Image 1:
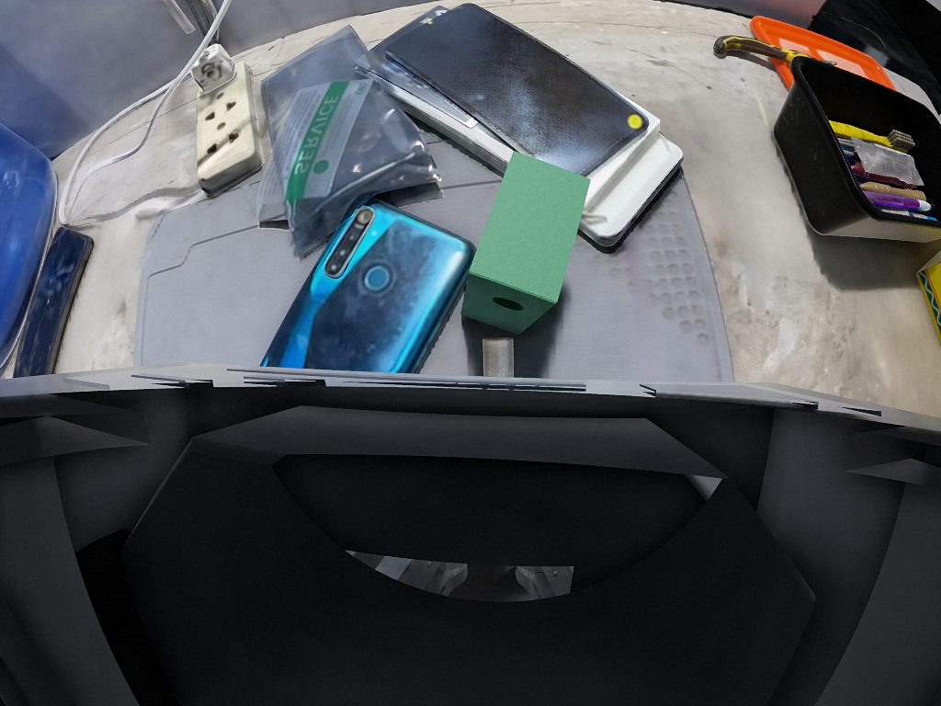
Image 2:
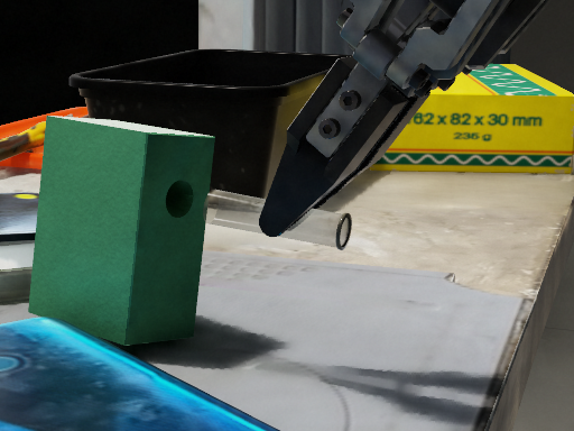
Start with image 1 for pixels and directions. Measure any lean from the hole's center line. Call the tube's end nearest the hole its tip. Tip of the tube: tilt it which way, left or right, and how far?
19.6° to the right
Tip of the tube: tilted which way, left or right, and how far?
19.6° to the left
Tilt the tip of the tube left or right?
Right
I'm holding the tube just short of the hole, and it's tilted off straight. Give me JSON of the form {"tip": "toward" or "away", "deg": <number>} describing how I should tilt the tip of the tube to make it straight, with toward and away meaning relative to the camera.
{"tip": "away", "deg": 3.2}
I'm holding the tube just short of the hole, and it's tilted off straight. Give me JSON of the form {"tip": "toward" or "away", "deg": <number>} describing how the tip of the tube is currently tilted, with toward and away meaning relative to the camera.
{"tip": "toward", "deg": 3.2}
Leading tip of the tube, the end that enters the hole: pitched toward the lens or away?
Toward the lens
